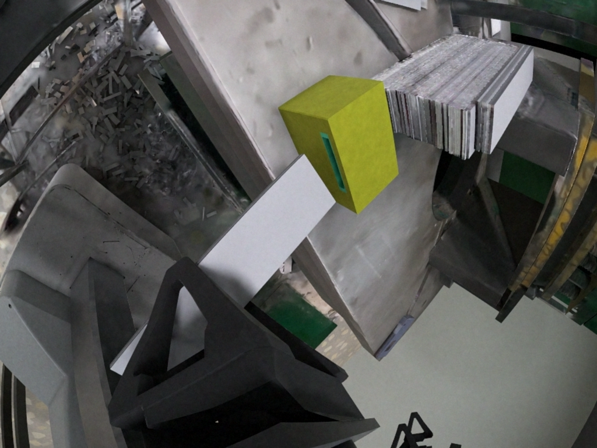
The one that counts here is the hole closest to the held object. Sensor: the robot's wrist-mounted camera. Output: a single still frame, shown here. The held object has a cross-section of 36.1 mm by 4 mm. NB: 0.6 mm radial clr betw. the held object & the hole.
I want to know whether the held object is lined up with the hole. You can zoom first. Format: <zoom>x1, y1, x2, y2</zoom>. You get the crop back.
<zoom>10, 50, 350, 390</zoom>
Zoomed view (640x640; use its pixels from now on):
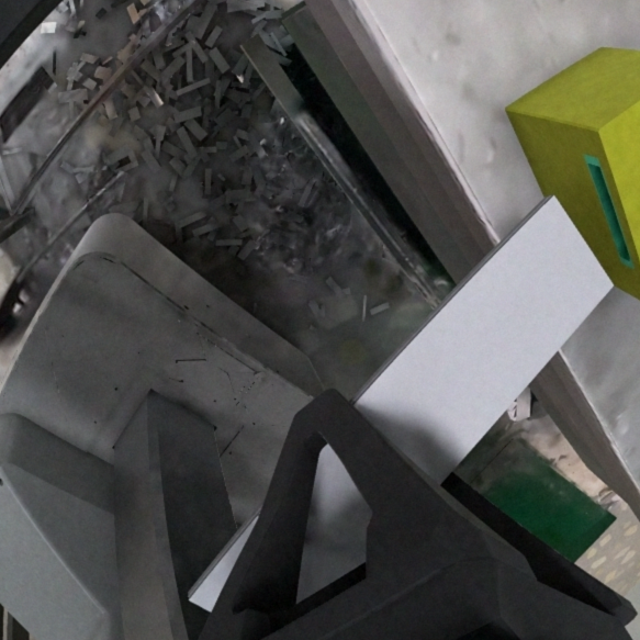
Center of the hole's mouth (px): [611, 215]
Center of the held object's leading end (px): [581, 242]
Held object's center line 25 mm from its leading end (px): [527, 301]
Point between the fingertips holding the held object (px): [364, 434]
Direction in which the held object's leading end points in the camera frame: [0.64, -0.72, 0.26]
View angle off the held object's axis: 65 deg
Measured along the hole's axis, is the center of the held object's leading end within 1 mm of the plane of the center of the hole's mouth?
No
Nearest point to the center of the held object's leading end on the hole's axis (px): [584, 237]
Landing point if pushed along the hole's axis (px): [607, 220]
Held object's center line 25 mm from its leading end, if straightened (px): [519, 295]
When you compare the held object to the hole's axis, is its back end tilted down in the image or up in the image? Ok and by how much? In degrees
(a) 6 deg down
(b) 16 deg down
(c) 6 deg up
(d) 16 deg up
a
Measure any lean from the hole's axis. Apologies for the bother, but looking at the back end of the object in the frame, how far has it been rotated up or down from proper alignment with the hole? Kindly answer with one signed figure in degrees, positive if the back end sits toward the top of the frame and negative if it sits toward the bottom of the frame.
-6°
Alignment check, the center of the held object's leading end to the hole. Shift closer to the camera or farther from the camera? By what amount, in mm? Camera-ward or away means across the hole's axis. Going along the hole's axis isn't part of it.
4.3 mm closer
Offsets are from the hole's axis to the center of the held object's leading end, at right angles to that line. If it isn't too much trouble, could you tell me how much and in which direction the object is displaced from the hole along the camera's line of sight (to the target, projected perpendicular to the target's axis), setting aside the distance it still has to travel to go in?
4.3 mm away from the camera
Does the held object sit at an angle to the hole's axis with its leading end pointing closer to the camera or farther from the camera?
Farther
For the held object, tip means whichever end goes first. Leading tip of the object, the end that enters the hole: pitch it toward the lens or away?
Toward the lens
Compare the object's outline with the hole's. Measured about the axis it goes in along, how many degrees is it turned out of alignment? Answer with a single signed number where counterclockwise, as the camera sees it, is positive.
+15 degrees
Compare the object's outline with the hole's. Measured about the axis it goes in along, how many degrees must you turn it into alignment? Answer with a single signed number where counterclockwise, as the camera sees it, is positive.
-15 degrees
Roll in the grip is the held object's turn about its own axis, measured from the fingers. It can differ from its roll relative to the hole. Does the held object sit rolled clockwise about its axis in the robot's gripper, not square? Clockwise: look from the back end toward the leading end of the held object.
No
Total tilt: 7 deg
